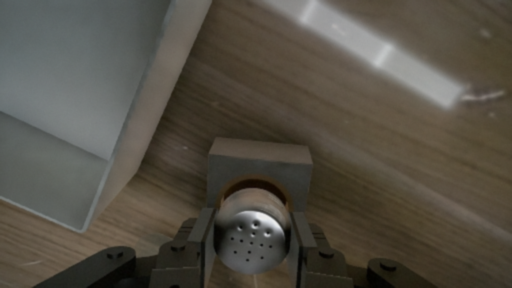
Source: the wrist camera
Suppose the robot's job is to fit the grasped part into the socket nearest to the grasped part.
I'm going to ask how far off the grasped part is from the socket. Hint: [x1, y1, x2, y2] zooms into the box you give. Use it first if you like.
[180, 140, 320, 280]
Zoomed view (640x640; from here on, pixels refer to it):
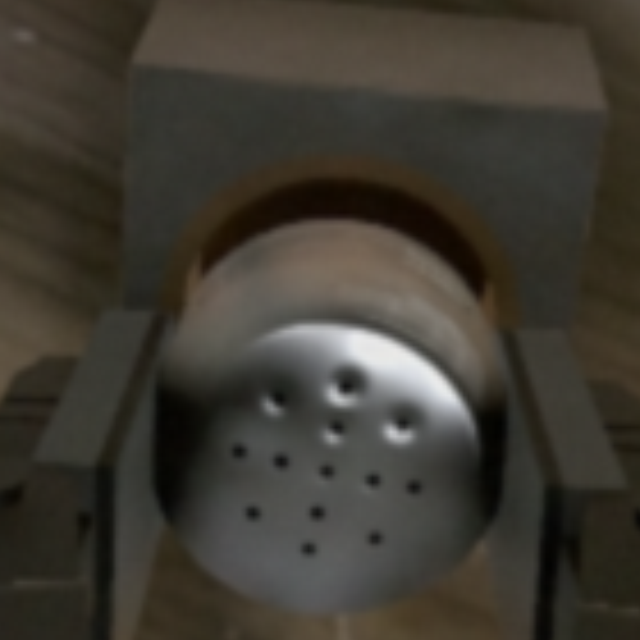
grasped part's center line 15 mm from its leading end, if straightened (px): [325, 466]
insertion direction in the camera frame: [0.04, -0.36, 0.93]

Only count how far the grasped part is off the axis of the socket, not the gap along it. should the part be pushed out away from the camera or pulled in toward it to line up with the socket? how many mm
pushed out away from the camera, 3.7 mm

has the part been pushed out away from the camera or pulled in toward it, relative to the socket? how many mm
pulled in toward the camera, 3.7 mm
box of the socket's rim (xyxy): [185, 178, 493, 444]
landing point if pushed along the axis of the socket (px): [340, 288]
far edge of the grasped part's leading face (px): [320, 522]
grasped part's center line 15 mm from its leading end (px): [328, 442]
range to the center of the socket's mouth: 17.7 cm

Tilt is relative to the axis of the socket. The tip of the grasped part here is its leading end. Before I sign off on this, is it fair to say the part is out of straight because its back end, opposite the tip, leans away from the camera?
No

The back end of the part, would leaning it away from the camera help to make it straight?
Yes
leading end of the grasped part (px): [332, 374]
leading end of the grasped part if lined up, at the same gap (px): [332, 404]
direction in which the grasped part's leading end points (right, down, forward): [0.02, -0.20, 0.98]
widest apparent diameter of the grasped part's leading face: 324 px
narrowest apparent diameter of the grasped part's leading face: 302 px

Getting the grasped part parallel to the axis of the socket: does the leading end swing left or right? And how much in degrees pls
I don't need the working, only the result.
1° right
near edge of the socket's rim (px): [351, 177]
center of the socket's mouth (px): [339, 316]
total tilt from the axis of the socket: 10°
